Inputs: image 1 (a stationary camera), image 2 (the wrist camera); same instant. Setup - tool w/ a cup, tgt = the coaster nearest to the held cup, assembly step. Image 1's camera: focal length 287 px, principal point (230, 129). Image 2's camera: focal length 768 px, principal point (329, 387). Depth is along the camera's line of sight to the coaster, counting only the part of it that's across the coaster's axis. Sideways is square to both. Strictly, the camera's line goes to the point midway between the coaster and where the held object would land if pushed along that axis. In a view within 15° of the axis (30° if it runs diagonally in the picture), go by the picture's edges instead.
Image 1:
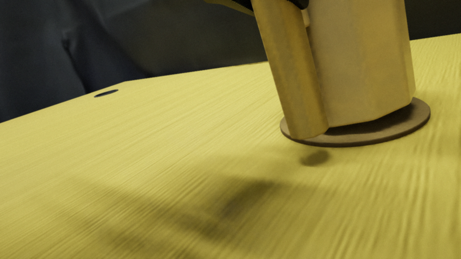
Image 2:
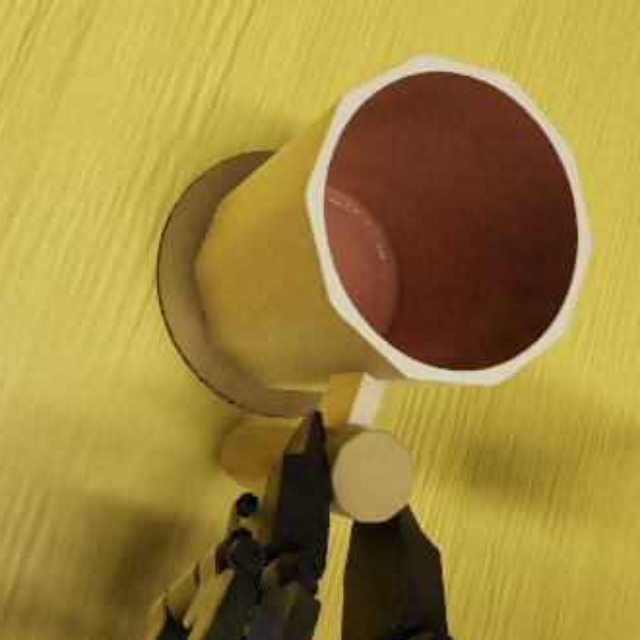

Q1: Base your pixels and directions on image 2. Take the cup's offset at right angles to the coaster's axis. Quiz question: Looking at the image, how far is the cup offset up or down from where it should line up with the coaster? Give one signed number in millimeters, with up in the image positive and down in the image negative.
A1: -1.3 mm
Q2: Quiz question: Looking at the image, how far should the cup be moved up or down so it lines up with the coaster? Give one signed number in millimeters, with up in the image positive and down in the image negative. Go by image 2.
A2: +1.3 mm
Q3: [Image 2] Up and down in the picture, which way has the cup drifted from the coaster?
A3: Down
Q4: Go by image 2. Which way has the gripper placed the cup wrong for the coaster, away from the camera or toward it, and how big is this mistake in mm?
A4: Away from the camera, 1.8 mm.
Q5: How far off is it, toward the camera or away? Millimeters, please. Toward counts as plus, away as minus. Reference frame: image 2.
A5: -1.8 mm
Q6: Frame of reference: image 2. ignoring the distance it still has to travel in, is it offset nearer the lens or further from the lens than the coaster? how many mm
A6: further from the lens, 1.8 mm
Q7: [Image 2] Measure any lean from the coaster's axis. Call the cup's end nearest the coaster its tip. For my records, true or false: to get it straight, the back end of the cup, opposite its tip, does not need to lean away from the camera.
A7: False
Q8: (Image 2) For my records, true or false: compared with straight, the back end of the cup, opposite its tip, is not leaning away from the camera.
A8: True
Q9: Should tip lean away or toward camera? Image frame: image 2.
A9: toward
